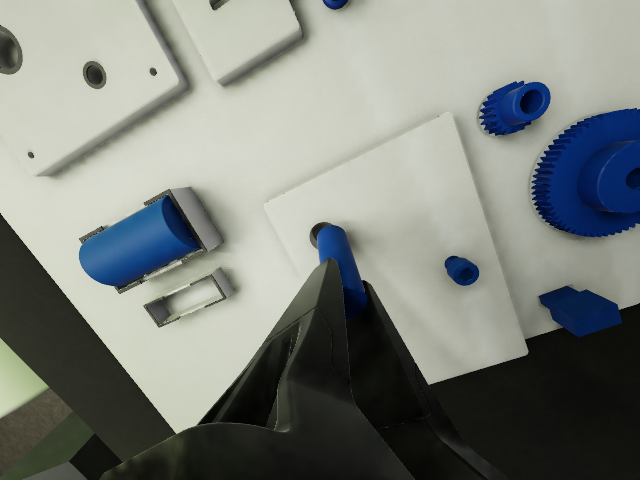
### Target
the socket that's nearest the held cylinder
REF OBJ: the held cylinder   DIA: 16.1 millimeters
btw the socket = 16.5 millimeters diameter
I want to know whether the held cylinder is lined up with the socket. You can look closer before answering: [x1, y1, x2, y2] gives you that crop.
[270, 190, 410, 330]
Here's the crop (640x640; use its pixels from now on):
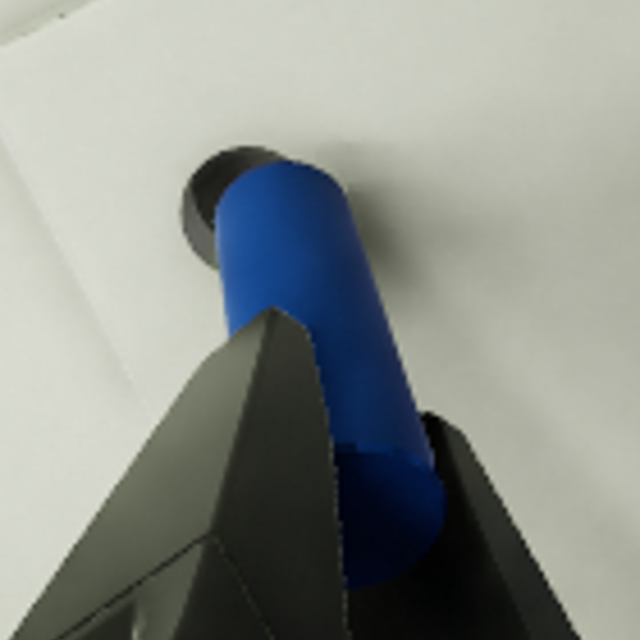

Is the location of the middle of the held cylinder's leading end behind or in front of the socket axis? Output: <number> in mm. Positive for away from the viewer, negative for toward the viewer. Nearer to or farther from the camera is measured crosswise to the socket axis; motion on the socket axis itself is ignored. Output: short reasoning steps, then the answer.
Leading end at [282, 219], socket at [249, 214]
Gap along the axis ≈ 4.7 mm
Pushed straight in, it lands at [283, 209]
Its miss has a component of 9.8 px toward the viewer
Scale that way ≈ 7.9 px/mm
Offset = 9.8 / 7.9 = 1.2 mm
Answer: -1.2

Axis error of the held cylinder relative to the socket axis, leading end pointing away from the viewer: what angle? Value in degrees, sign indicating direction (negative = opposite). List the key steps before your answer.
Leading end at [282, 219]
30 mm back along its center line: [316, 376]
If it were straight, that would be at [274, 305]
The difference has a component of 68.5 px away from the viewer
At about 9.98 px/mm, that's 68.5 / 9.98 = 6.9 mm
Its rear end leans asin(6.9 / 30) = 13° that way, so its leading end points toward the viewer
Answer: -13

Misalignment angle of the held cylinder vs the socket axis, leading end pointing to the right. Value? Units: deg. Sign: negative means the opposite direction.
-9
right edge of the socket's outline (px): [318, 224]
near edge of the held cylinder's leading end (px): [293, 158]
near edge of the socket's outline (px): [258, 147]
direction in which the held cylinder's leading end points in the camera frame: [-0.07, -0.50, 0.86]
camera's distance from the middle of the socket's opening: 13.8 cm
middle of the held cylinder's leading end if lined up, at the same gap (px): [247, 224]
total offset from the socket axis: 4.1 mm
